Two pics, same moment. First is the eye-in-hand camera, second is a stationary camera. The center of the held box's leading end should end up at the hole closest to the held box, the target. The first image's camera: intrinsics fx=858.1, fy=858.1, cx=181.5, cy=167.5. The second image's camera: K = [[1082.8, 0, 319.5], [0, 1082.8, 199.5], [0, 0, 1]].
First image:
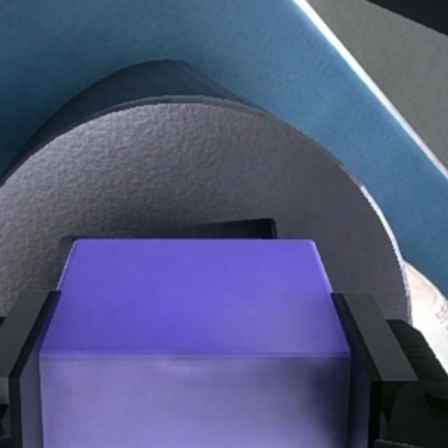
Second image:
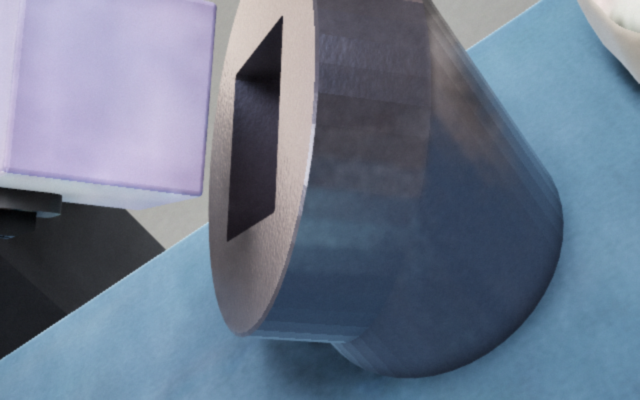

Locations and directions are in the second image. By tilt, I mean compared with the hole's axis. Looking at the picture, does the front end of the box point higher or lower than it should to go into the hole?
lower
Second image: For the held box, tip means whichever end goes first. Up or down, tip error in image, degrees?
Down 2°
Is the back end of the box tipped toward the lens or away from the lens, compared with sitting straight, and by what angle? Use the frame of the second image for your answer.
Toward the lens, 9°
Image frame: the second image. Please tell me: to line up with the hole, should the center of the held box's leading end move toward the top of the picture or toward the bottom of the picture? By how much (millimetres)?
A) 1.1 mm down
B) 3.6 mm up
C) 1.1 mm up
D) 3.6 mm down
D
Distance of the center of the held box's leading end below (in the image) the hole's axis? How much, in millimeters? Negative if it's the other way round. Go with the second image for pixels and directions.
-3.6
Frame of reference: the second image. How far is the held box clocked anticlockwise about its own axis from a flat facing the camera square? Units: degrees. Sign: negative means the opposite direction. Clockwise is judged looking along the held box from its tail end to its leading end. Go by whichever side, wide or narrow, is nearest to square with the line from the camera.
+12
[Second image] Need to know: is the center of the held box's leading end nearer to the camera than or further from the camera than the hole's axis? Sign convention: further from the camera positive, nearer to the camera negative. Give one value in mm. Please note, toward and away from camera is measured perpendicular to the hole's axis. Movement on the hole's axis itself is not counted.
+4.3
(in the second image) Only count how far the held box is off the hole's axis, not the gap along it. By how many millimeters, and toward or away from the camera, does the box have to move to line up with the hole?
4.3 mm toward the camera.
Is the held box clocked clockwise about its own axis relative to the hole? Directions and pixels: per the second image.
Yes
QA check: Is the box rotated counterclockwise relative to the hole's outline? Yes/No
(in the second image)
No
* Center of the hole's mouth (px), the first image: (179, 331)
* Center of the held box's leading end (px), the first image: (197, 345)
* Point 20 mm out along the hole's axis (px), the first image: (177, 358)
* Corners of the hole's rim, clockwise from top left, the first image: (58, 236), (279, 215), (297, 424), (82, 443)
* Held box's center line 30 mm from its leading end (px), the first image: (197, 422)
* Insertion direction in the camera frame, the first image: [0.02, -0.11, 0.99]
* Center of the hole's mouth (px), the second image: (253, 135)
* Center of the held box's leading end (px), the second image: (177, 113)
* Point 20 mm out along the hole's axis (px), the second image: (183, 126)
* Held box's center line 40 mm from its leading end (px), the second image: (33, 90)
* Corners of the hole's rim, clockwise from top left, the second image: (283, 14), (274, 212), (226, 242), (235, 72)
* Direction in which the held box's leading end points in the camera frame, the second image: [0.88, 0.11, 0.46]
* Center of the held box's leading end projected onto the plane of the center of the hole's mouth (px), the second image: (251, 122)
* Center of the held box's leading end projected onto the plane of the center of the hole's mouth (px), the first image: (197, 317)
